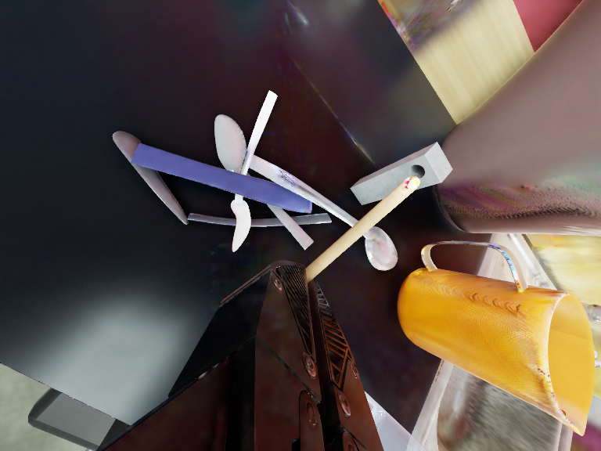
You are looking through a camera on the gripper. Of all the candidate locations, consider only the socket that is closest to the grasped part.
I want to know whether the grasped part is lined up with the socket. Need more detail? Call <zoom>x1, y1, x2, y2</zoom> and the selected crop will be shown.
<zoom>360, 130, 460, 230</zoom>
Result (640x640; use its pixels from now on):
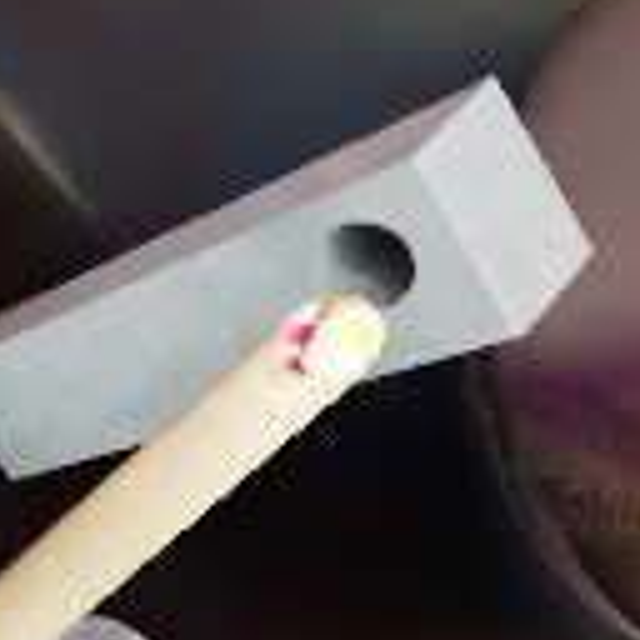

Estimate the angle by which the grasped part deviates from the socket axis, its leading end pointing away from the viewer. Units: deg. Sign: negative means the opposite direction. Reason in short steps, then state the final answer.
If it were straight, the grasped part would be seen about 39° from end-on
It's seen about 50° from end-on
Its rear end leans 50 - 39 = 11° away from the viewer, so its leading end points toward the viewer
Answer: -11

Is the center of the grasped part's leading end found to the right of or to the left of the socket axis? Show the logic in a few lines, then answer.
Leading end at (361, 313), socket at (362, 267)
Gap along the axis ≈ 5.8 mm
Pushed straight in, it lands at (388, 284)
Its miss has a component of 31.7 px to the right
Scale that way ≈ 9.68 px/mm
Offset = 31.7 / 9.68 = 3.3 mm
Answer: Right
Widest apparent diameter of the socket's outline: 105 px
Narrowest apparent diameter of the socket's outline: 87 px
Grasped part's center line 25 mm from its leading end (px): (197, 457)
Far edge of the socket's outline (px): (331, 299)
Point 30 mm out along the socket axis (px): (212, 422)
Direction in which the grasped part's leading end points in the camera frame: [0.76, -0.63, 0.14]
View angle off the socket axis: 38 degrees
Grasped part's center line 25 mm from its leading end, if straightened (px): (235, 447)
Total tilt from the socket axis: 12 degrees
